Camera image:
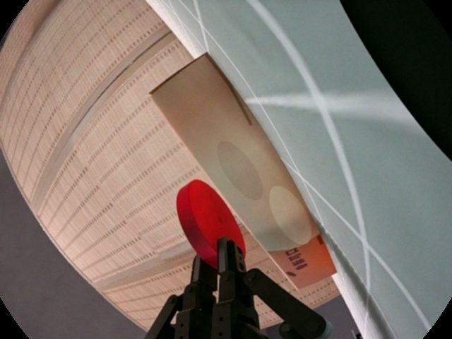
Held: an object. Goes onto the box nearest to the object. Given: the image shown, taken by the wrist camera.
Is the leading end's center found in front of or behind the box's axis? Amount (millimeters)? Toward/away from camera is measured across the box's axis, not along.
Hard to tell from this view: somewhere between 12 mm in front and 8 mm behind. I'd look again from closer, or from another side.

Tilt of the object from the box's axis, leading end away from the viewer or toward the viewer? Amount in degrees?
0°
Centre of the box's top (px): (241, 200)
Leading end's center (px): (220, 220)
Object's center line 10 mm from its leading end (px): (212, 224)
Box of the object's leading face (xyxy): [188, 179, 246, 264]
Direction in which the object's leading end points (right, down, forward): [0.82, -0.54, -0.18]
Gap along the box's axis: 29 mm
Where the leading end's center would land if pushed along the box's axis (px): (245, 205)
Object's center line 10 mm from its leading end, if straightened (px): (212, 224)
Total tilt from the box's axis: 0°
